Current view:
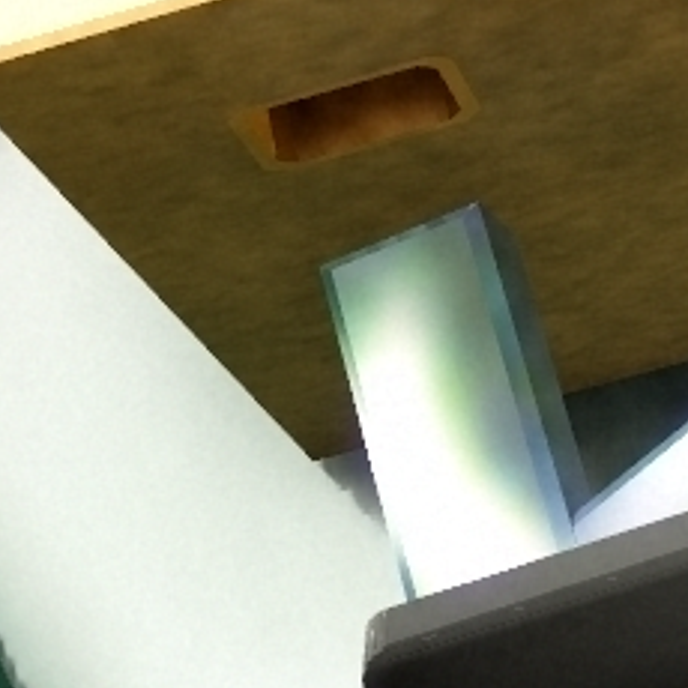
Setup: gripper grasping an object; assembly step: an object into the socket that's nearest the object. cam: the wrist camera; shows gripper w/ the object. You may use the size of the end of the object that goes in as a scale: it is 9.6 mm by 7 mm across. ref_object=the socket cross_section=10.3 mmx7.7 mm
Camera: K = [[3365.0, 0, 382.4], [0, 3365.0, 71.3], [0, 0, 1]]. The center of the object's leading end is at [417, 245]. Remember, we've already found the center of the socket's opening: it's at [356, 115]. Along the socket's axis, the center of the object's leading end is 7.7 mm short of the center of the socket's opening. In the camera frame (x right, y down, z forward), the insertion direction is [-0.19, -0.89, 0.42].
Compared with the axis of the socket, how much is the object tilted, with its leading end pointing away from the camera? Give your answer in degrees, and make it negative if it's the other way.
1
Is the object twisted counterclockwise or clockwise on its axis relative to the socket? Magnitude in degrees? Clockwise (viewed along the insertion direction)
Counterclockwise, 9°
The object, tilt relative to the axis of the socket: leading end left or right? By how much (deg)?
0°
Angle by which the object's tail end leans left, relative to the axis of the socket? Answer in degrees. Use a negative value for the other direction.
0
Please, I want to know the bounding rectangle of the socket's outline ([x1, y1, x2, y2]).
[243, 61, 465, 167]
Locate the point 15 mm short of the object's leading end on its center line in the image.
[476, 518]
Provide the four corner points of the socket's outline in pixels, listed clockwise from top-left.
[243, 115], [433, 61], [465, 115], [282, 167]
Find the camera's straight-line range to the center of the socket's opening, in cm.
17.6 cm
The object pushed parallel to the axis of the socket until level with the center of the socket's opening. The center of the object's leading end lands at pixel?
[388, 112]
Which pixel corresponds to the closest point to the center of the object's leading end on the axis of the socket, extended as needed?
[384, 249]
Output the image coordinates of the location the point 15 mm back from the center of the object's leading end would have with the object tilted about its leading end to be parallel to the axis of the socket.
[477, 520]
